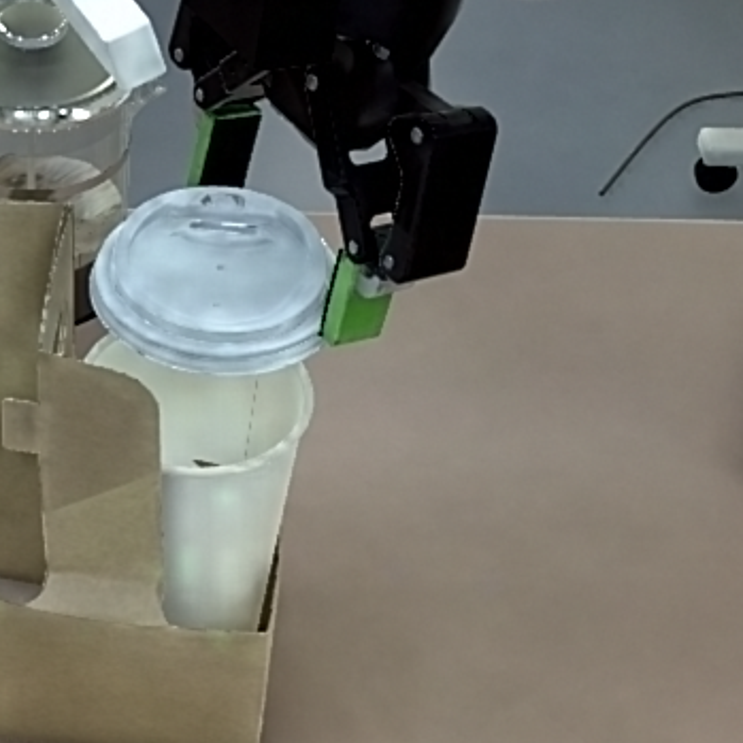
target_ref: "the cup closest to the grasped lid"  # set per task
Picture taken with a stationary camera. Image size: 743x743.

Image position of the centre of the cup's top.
(193, 387)
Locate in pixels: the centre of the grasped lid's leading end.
(217, 289)
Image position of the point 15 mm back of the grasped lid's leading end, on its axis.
(220, 257)
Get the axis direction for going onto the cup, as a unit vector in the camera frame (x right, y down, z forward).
[-0.01, 0.77, 0.63]
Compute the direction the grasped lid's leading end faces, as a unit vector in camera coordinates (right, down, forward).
[-0.02, 0.77, 0.64]
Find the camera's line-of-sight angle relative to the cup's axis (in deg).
48 degrees
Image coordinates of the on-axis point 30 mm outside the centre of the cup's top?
(197, 326)
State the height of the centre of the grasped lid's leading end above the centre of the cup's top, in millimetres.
44.4 mm
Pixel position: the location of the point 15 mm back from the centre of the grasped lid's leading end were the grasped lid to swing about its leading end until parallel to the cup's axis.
(220, 257)
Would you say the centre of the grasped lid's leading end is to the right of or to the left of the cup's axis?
right
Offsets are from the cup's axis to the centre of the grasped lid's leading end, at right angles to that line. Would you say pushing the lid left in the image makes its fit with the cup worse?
No
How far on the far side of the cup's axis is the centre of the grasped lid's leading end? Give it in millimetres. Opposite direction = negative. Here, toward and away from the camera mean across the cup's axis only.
4.4
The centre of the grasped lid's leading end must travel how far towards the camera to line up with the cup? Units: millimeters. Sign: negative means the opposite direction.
4.4
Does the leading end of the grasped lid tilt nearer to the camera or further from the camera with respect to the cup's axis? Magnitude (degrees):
0 degrees
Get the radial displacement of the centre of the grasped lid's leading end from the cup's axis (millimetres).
7.7 mm
